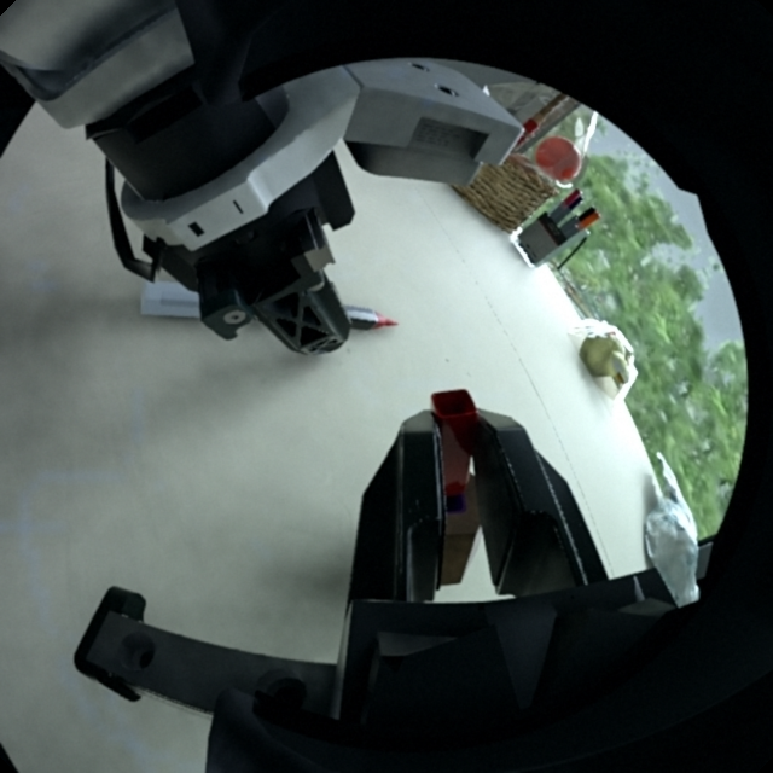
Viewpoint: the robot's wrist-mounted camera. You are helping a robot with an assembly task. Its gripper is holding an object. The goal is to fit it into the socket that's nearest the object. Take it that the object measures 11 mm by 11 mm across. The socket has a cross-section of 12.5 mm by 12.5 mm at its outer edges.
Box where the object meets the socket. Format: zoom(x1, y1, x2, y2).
zoom(370, 380, 540, 550)
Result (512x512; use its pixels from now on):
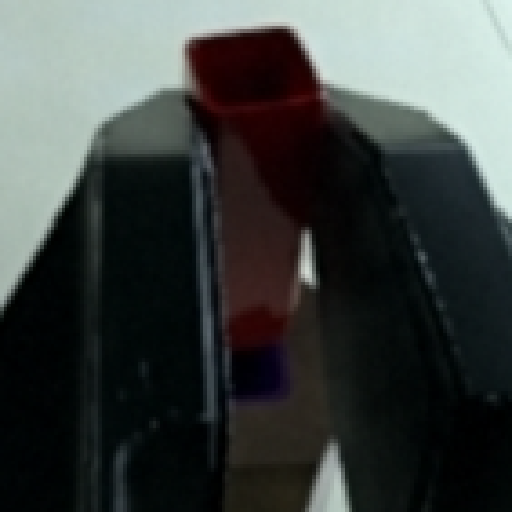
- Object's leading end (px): (233, 316)
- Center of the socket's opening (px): (222, 353)
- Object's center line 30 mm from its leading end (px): (250, 110)
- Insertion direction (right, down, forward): [0.01, 0.83, 0.55]
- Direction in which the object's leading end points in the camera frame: [0.06, 0.80, 0.60]
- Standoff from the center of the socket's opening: 7 mm
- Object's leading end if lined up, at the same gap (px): (228, 314)
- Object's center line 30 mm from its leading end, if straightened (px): (263, 96)
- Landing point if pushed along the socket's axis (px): (227, 355)
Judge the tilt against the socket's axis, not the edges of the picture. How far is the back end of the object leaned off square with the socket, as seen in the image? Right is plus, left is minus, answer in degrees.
-2°
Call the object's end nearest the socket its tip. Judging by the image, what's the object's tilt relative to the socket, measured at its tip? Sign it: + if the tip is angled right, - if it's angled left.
2°
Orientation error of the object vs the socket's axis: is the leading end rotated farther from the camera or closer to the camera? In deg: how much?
Farther, 4°
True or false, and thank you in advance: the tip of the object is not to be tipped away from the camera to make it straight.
True
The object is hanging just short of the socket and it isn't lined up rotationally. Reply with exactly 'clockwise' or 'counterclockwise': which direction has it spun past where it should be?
counterclockwise
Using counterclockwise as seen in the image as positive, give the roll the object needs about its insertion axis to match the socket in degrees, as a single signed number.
-7
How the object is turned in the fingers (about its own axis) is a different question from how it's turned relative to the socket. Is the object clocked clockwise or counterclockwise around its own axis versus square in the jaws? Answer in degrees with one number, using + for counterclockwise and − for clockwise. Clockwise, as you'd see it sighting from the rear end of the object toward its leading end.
9
